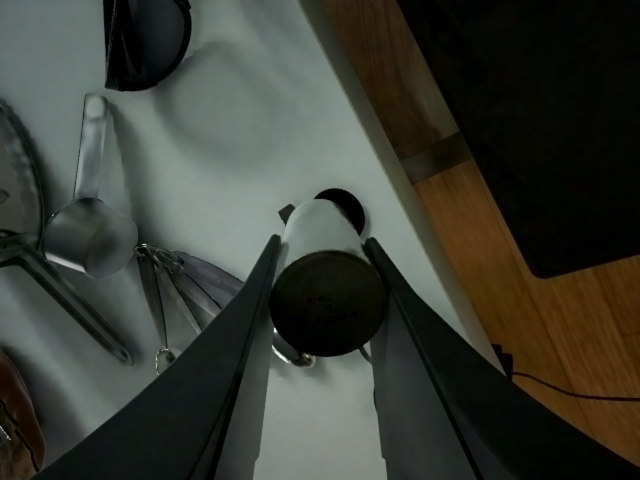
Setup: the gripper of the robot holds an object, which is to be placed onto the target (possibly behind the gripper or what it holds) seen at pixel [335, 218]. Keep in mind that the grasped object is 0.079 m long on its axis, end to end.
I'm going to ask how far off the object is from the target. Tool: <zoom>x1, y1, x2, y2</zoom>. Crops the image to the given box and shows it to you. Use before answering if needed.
<zoom>80, 80, 440, 440</zoom>
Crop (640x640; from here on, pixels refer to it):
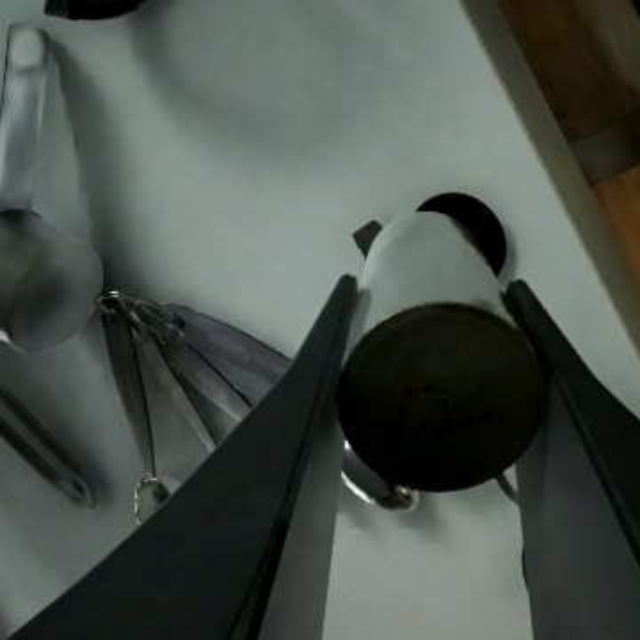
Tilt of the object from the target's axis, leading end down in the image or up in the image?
Down
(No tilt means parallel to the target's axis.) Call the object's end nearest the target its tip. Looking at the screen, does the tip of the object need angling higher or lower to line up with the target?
Higher
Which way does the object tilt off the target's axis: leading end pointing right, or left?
Left
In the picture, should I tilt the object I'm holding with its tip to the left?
No
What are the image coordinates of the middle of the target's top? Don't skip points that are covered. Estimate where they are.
(454, 245)
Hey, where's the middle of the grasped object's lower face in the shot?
(425, 270)
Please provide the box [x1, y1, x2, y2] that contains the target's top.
[407, 193, 505, 295]
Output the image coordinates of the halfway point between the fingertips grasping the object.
(426, 286)
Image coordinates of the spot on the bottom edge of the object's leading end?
(425, 326)
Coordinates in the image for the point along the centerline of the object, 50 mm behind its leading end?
(433, 335)
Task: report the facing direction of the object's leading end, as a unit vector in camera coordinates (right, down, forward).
[-0.03, -0.28, 0.96]
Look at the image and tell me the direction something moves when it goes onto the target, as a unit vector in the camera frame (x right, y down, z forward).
[0.39, -0.30, 0.87]
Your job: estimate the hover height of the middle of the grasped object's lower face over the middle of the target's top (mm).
28 mm
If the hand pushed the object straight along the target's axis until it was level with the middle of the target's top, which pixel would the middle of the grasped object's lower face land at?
(460, 245)
